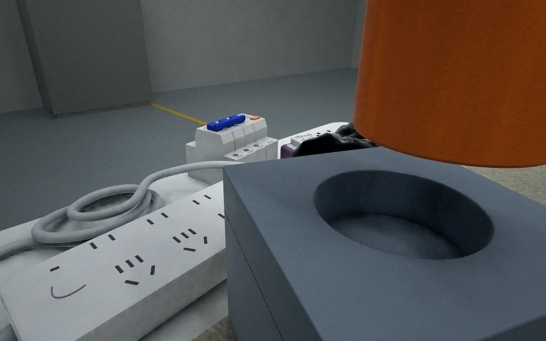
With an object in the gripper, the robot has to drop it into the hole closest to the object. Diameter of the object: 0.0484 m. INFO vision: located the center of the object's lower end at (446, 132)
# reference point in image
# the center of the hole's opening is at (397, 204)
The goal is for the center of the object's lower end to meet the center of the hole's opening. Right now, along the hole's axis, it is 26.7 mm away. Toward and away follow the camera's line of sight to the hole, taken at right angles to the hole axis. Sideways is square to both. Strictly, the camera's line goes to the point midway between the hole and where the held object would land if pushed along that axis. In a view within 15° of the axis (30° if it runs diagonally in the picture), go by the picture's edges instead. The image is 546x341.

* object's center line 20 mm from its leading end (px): (465, 51)
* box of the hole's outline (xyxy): [314, 169, 492, 258]
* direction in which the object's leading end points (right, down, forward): [-0.02, 0.92, 0.40]
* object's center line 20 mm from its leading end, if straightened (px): (467, 51)
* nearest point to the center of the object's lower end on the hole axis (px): (414, 122)
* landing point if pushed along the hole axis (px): (425, 219)
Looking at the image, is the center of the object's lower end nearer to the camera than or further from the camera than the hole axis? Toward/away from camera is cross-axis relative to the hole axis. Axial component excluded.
nearer
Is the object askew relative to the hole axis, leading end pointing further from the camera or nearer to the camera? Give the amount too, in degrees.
1° nearer
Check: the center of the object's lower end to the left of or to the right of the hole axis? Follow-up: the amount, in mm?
8.5 mm right
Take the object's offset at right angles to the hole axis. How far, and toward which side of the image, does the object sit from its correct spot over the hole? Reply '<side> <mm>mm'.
right 8.5mm
